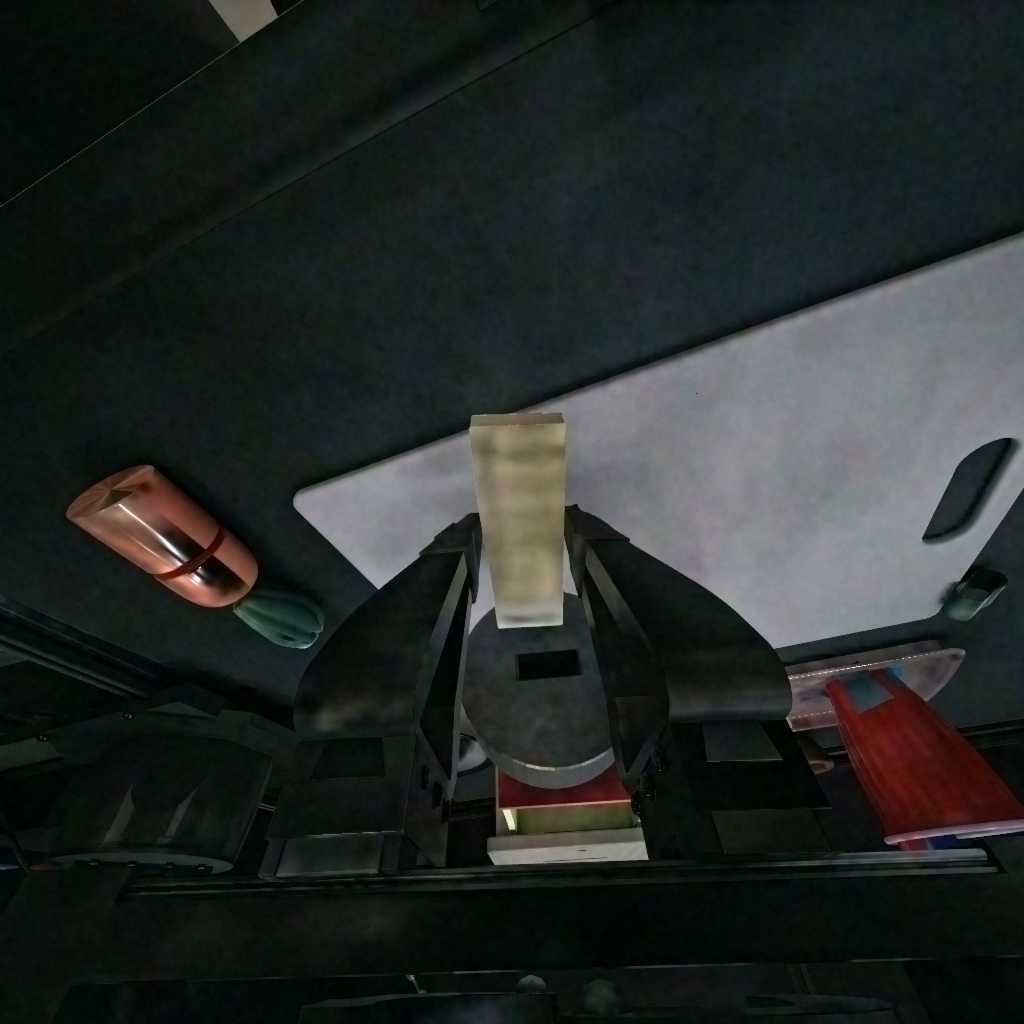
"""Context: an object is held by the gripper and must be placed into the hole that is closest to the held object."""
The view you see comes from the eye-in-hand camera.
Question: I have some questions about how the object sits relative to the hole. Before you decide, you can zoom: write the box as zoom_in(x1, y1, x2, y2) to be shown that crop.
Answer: zoom_in(340, 350, 750, 760)
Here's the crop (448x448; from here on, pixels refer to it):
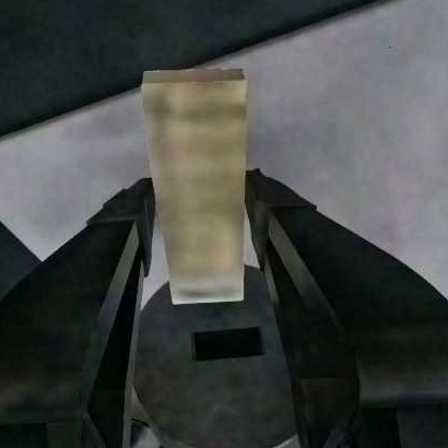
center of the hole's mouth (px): (227, 343)
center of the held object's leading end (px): (207, 292)
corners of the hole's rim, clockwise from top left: (193, 333), (258, 327), (263, 354), (195, 360)
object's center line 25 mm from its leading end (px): (204, 237)
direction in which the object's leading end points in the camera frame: [0.07, 0.86, 0.51]
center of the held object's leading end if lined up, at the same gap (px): (226, 304)
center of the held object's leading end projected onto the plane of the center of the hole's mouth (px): (210, 331)
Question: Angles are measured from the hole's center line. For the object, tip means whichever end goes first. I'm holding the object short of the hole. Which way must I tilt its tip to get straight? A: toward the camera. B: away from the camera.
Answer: B
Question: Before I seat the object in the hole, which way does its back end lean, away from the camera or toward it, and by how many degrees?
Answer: Away from the camera, by 11 degrees.
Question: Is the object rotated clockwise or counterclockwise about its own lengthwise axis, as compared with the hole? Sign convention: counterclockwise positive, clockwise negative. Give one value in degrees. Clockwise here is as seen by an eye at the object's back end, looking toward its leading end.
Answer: -2
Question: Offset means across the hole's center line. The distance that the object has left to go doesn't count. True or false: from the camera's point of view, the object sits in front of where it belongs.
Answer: False
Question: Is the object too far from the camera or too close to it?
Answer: Too far from the camera, by 5.0 mm.
